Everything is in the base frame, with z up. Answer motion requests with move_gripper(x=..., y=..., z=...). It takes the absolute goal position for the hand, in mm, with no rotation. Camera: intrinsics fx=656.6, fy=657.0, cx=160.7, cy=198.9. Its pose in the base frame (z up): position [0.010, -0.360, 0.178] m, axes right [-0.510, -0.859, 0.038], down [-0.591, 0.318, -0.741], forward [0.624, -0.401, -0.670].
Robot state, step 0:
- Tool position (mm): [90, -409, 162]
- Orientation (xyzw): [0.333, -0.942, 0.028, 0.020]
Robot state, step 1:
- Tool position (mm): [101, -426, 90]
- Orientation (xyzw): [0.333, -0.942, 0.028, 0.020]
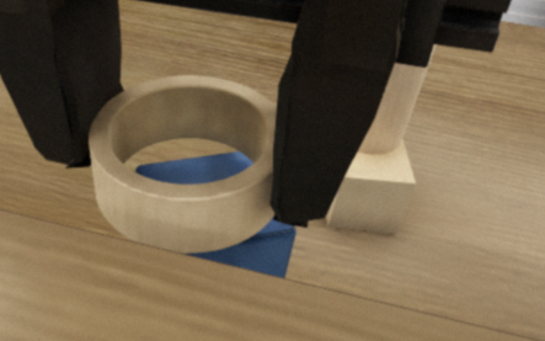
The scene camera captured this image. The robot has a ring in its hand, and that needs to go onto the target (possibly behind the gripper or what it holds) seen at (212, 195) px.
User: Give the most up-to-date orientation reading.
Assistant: [0.333, -0.942, 0.028, 0.020]
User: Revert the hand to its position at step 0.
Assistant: move_gripper(x=90, y=-409, z=162)
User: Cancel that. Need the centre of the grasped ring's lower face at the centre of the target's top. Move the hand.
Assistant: move_gripper(x=98, y=-431, z=87)
